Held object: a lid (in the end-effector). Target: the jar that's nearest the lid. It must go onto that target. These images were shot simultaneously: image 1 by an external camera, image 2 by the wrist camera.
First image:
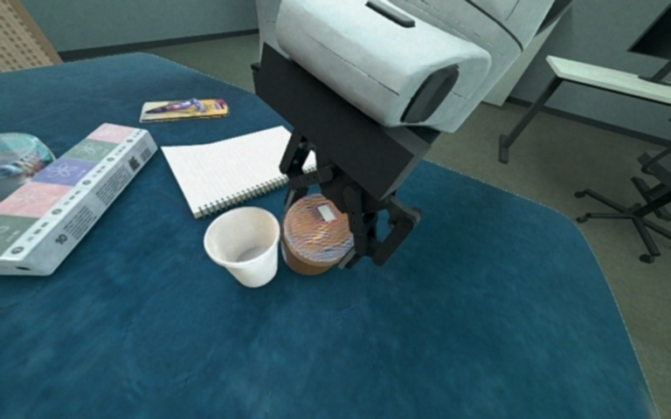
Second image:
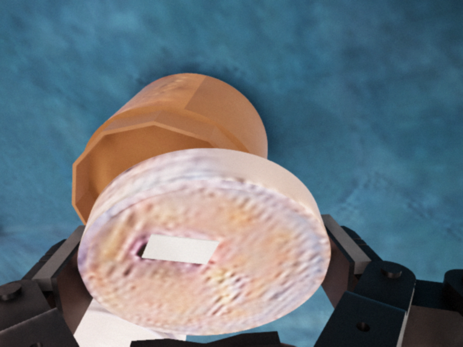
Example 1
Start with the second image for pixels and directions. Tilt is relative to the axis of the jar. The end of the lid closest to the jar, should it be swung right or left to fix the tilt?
It should be swung right.
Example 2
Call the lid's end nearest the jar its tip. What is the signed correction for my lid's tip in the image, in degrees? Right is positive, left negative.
12°
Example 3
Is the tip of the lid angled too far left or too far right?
Too far left
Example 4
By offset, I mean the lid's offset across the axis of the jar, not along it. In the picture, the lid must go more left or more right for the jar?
More left
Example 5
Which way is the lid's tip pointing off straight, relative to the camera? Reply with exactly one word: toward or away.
toward
